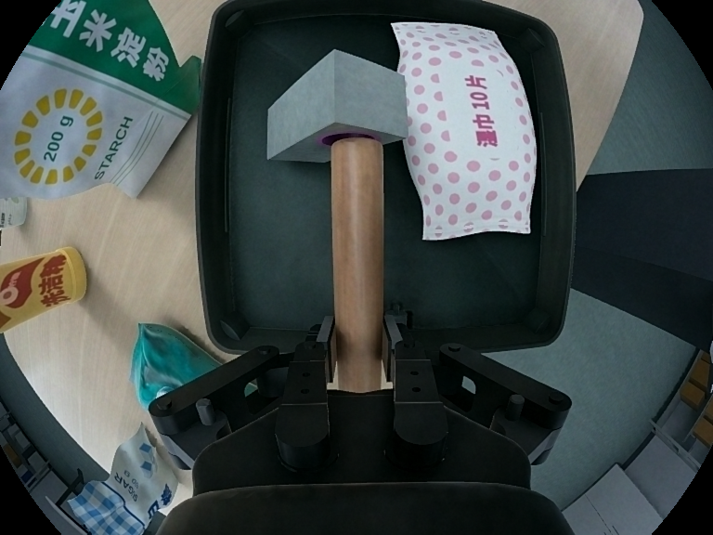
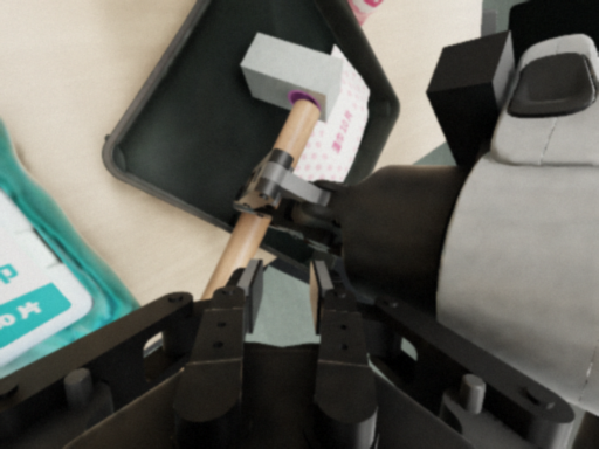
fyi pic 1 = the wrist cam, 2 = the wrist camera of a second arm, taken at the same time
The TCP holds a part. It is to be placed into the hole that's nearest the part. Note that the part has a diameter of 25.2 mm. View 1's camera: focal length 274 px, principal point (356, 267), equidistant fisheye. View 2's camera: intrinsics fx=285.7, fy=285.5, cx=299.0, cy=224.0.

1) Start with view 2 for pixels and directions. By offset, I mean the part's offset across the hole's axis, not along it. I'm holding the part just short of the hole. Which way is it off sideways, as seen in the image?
Right.
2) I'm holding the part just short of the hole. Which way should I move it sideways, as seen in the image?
Left.
